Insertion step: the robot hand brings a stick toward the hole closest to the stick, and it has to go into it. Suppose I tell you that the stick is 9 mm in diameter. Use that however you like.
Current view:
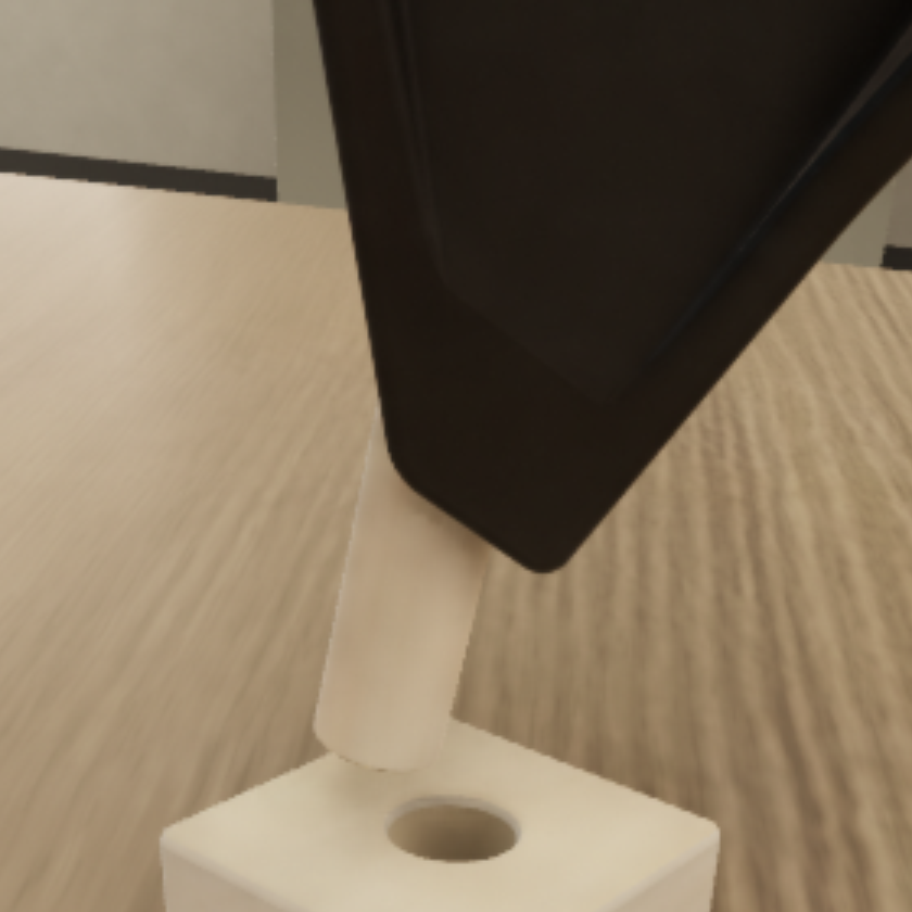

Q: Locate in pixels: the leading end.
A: x=376, y=743

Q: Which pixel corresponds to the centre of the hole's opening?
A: x=452, y=824

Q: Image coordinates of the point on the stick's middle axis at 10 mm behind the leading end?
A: x=405, y=612

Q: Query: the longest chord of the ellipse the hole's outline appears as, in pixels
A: 132

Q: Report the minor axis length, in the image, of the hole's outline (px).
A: 64

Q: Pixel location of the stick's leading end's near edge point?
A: x=374, y=772

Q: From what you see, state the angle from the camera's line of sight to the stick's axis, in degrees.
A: 64

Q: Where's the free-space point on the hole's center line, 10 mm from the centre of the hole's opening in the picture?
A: x=457, y=696

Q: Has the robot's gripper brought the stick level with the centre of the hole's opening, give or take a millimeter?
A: no

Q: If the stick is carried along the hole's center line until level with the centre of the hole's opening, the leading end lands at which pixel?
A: x=376, y=805

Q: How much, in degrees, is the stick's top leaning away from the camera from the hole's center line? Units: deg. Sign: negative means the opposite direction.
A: 1

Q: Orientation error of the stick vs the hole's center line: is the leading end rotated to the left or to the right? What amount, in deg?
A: 11° left

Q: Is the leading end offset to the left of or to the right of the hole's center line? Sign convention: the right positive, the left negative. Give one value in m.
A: -0.0055

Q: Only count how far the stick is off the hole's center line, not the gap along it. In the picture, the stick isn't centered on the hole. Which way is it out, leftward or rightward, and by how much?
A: Leftward, 5.5 mm

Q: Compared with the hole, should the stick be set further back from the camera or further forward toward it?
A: Further forward
